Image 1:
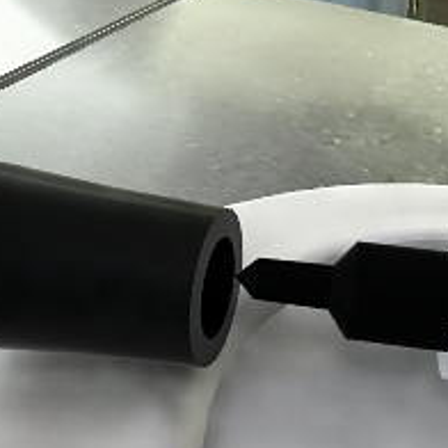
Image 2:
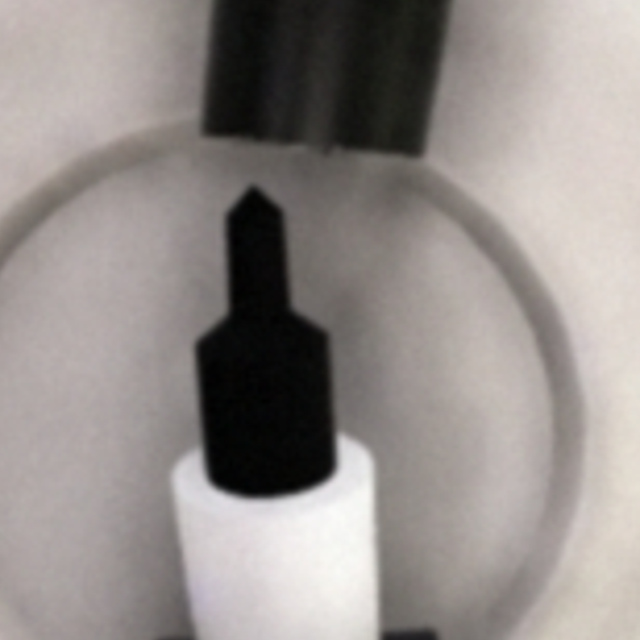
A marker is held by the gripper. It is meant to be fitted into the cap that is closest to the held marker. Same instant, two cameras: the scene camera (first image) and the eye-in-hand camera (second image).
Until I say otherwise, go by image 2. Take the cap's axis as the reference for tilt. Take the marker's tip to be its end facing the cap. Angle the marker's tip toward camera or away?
away
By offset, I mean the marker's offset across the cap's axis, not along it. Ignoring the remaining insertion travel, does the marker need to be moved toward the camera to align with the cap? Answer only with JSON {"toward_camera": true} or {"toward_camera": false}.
{"toward_camera": false}
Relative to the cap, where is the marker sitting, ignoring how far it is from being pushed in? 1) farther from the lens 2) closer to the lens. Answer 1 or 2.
2
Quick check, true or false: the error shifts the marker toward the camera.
True
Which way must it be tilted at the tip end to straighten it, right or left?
right
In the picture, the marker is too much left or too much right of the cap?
Too much left
